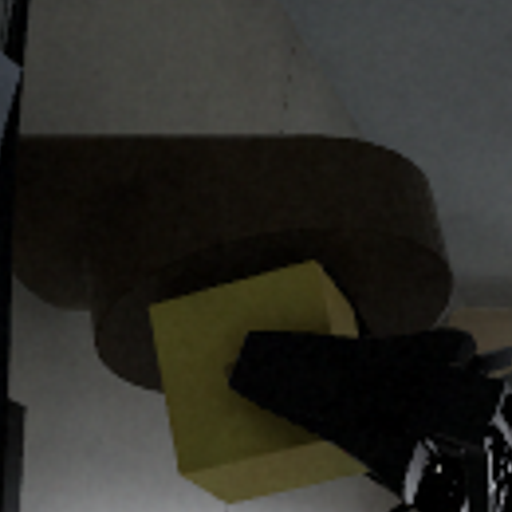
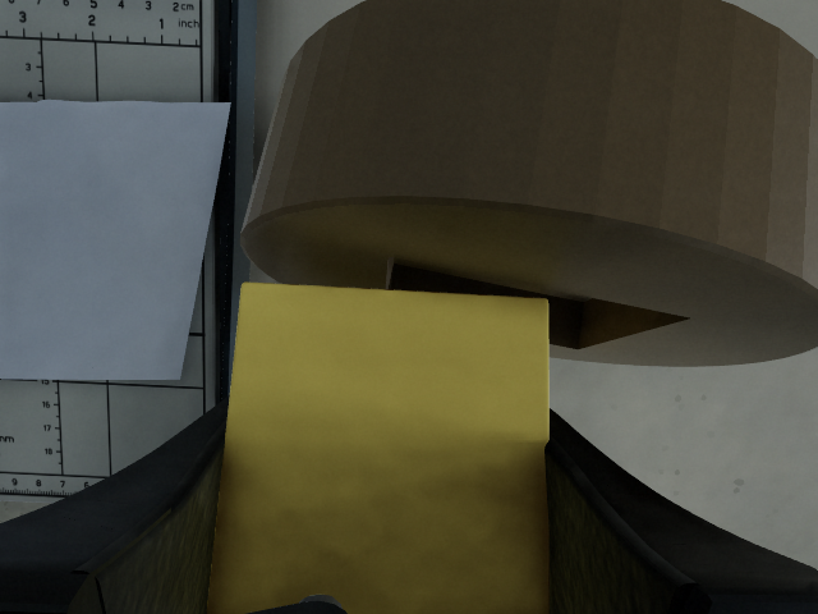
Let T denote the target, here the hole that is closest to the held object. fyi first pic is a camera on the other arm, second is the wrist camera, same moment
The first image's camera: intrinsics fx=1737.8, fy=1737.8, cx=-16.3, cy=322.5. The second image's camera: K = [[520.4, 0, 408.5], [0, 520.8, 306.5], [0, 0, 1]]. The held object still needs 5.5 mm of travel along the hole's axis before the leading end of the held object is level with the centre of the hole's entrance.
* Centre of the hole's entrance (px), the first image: (273, 322)
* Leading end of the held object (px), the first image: (252, 305)
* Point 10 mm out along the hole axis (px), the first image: (278, 346)
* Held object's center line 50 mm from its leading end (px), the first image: (281, 442)
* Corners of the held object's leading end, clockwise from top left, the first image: (147, 304), (315, 258), (352, 306), (196, 347)
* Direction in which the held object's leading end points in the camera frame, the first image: [-0.15, -0.93, 0.33]
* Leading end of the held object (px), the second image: (393, 313)
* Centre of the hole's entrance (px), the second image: (504, 313)
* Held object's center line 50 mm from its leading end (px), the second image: (383, 524)
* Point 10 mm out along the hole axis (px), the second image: (498, 352)
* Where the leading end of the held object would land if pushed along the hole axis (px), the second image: (397, 292)
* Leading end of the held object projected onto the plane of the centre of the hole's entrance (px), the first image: (250, 292)
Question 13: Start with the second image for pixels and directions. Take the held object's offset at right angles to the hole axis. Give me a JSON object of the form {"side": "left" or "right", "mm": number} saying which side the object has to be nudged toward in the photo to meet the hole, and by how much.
{"side": "right", "mm": 27}
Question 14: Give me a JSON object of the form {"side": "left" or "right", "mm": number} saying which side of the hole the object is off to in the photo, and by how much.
{"side": "left", "mm": 27}
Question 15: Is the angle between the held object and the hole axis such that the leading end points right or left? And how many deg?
Left, 9°
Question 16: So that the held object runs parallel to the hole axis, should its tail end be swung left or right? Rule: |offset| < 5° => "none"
Left
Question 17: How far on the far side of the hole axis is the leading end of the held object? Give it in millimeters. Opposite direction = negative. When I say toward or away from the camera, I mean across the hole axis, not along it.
-2
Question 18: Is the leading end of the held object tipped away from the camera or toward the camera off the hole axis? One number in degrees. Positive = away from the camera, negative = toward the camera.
-1
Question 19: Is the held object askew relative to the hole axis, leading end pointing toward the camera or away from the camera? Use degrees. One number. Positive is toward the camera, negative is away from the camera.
+1
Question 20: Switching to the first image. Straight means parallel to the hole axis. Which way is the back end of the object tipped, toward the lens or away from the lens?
Away from the lens
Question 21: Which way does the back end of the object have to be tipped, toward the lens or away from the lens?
Toward the lens
